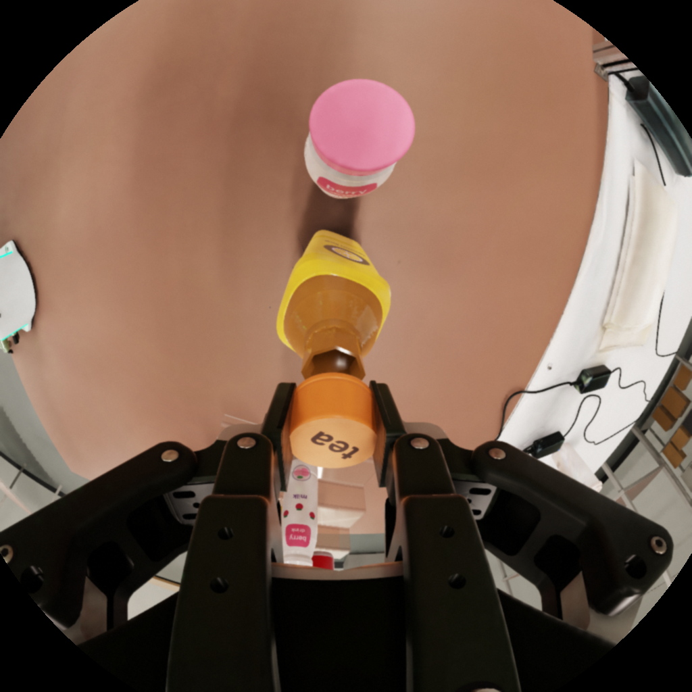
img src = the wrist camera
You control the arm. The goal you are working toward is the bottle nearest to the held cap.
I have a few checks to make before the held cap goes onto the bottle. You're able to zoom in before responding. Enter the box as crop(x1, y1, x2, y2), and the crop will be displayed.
crop(280, 320, 430, 470)
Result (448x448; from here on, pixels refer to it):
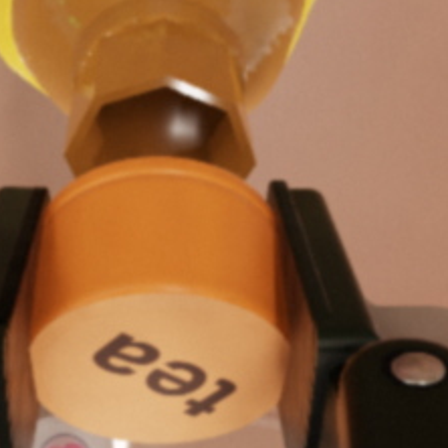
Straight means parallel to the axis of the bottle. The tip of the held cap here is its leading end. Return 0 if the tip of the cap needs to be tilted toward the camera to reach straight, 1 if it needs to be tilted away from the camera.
1
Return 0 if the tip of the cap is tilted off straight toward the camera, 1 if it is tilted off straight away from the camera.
0
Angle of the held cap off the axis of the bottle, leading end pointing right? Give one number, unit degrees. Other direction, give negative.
0.5
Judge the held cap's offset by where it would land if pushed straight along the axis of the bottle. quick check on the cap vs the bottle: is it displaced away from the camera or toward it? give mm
away from the camera, 6 mm
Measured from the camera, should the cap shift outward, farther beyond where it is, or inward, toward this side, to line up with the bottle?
Inward
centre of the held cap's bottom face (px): (158, 243)
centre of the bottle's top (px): (160, 159)
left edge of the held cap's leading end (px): (37, 244)
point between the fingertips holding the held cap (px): (158, 254)
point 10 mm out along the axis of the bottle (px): (162, 206)
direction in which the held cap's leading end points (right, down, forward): [-0.04, -0.58, 0.81]
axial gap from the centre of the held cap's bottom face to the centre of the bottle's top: 10 mm
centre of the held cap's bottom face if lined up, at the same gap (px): (162, 208)
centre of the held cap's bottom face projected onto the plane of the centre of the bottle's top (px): (157, 194)
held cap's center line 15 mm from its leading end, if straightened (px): (160, 329)
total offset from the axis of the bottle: 6 mm
